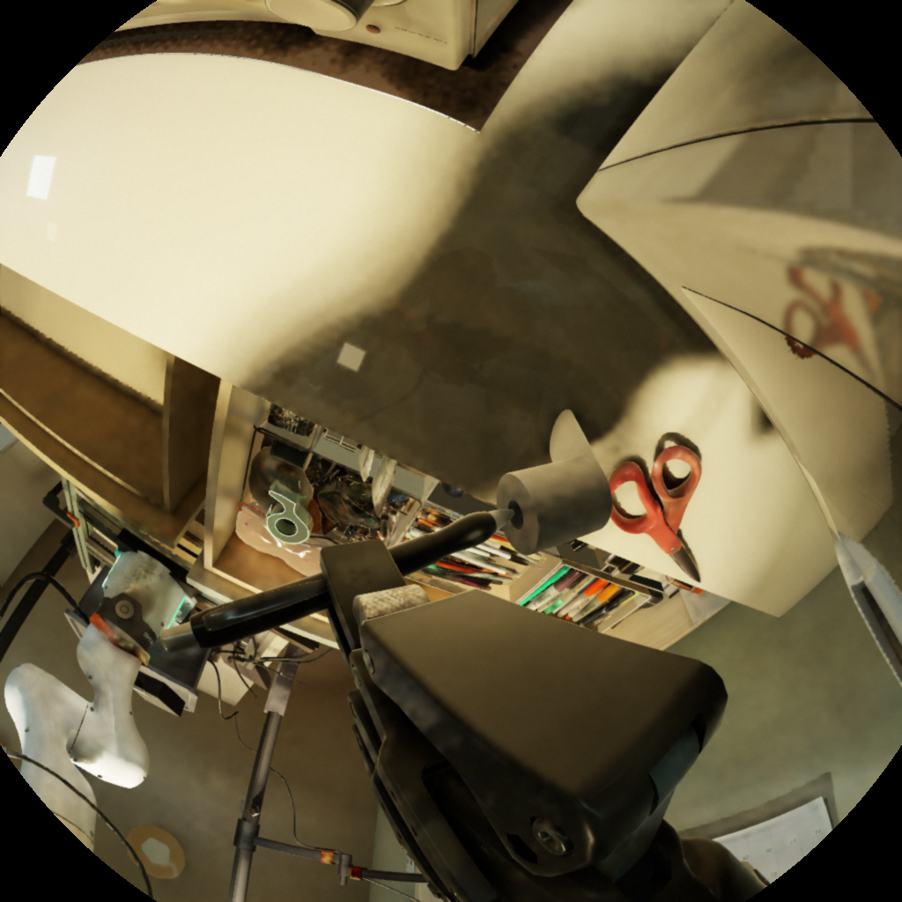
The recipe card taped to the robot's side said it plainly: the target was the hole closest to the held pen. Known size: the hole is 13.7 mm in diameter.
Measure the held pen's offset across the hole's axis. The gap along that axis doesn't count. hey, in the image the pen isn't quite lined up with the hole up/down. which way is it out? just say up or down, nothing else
up

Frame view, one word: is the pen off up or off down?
up

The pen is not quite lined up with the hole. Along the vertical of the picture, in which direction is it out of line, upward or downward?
Upward

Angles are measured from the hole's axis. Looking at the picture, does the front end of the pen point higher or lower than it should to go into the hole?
higher

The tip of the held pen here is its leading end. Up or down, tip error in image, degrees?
Up 7°

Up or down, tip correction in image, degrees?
Down 7°

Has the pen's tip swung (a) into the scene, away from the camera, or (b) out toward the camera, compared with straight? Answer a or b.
a

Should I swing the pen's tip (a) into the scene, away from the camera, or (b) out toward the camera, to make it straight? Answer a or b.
b

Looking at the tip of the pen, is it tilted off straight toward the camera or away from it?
Away
